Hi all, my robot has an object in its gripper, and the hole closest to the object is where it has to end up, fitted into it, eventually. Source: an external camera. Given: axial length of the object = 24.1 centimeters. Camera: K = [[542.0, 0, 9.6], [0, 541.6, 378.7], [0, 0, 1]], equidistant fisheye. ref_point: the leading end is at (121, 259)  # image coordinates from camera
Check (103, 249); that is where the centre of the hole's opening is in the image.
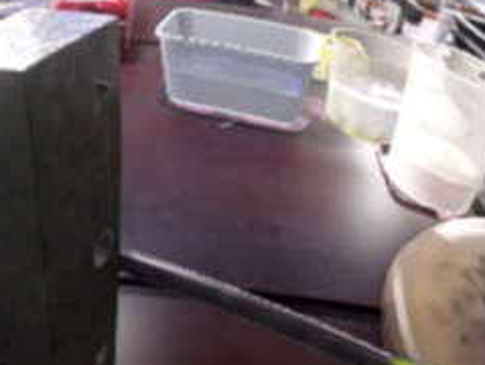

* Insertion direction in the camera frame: [-0.82, -0.40, 0.42]
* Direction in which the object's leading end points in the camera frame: [-0.80, -0.38, 0.46]
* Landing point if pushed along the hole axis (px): (103, 253)
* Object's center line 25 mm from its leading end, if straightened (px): (190, 285)

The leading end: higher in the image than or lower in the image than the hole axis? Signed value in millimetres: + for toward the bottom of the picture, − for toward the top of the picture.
1.4

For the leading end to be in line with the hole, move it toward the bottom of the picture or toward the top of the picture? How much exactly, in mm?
1.4 mm up

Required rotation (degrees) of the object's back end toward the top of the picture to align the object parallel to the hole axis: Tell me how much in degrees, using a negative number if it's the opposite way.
-1

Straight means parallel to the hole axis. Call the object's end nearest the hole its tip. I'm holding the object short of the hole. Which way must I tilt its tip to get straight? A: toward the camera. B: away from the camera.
A
